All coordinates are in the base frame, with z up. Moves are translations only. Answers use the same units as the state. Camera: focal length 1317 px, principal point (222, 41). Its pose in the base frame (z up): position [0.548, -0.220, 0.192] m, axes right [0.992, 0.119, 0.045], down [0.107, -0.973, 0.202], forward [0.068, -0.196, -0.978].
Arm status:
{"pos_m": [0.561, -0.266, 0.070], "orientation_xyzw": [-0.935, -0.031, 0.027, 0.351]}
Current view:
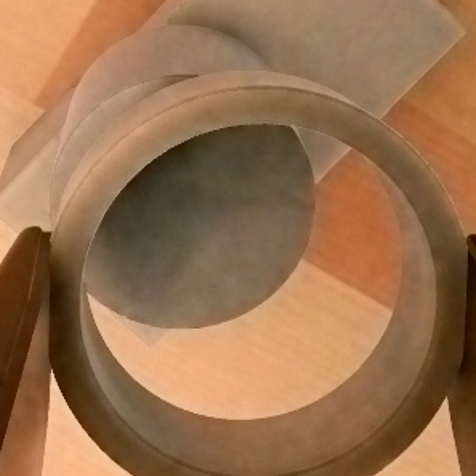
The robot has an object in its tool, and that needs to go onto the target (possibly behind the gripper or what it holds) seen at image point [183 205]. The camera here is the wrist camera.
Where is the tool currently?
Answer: [0.561, -0.266, 0.070]
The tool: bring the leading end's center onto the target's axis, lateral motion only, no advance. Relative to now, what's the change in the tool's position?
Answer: [-0.007, 0.004, 0.000]
